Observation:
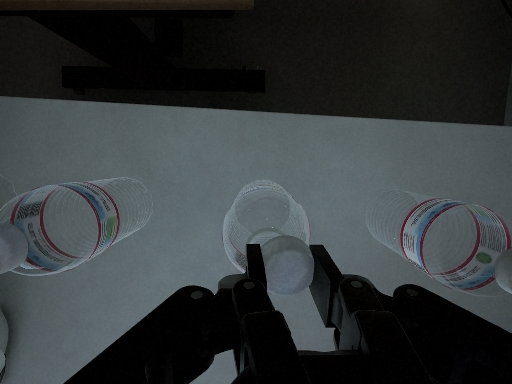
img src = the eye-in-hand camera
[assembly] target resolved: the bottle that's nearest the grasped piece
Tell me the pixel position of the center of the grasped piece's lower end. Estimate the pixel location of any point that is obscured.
(284, 260)
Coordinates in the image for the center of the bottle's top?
(269, 256)
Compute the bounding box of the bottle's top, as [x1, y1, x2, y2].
[248, 236, 289, 276]
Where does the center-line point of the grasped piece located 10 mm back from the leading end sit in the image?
(286, 270)
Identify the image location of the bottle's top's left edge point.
(248, 260)
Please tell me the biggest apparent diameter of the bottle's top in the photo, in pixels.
41
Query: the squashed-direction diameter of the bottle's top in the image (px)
39
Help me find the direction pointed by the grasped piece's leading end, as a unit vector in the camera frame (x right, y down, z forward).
[-0.05, -0.30, 0.95]
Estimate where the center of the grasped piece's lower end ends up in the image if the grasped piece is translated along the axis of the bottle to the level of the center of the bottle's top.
(281, 252)
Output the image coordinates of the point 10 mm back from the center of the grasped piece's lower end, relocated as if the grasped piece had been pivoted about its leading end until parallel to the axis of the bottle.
(285, 266)
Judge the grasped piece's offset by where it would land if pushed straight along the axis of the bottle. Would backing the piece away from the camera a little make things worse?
No
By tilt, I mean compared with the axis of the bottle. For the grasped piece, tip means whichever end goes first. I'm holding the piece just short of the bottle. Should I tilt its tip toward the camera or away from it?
Away from the camera.
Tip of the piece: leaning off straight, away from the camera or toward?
Toward
